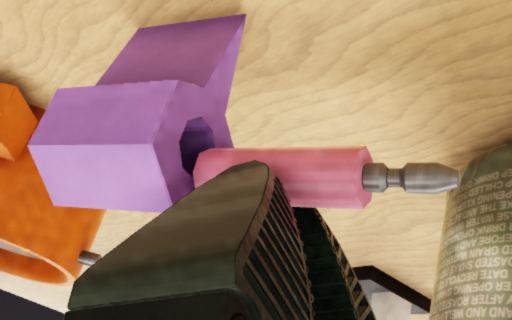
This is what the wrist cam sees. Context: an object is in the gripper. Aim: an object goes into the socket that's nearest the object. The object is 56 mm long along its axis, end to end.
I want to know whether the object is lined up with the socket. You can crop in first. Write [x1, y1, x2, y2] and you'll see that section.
[130, 10, 440, 320]
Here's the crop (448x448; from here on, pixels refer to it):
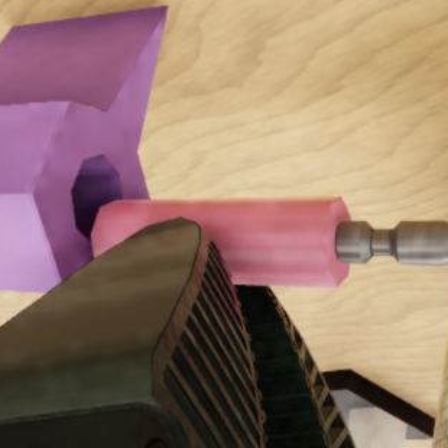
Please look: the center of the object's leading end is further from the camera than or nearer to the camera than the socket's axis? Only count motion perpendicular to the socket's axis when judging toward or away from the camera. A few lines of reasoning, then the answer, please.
Leading end at [112, 239], socket at [98, 199]
Gap along the axis ≈ 1.7 mm
Pushed straight in, it lands at [103, 239]
Its miss has a component of 5.1 px further from the camera
Scale that way ≈ 3.48 px/mm
Offset = 5.1 / 3.48 = 1.5 mm
Final answer: Further
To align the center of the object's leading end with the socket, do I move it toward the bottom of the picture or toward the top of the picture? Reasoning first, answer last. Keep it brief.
Leading end at [112, 239], socket at [98, 199]
Gap along the axis ≈ 1.7 mm
Pushed straight in, it lands at [103, 239]
Its miss has a component of 39.4 px toward the bottom of the picture
Scale that way ≈ 6.15 px/mm
Offset = 39.4 / 6.15 = 6.4 mm
Final answer: Up
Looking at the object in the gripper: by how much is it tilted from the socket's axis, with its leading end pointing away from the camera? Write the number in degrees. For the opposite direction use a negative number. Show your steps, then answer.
Leading end at [112, 239]
50 mm back along its center line: [428, 243]
If it were straight, that would be at [428, 247]
The difference has a component of 0.1 px further from the camera
At about 1.55 px/mm, that's 0.1 / 1.55 = 0.1 mm
Its back end leans asin(0.1 / 50) = 0° that way
Final answer: 0
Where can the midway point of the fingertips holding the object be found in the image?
[197, 223]
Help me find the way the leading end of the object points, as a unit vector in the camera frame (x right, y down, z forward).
[-0.88, 0.00, 0.48]
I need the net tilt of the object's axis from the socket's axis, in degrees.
1
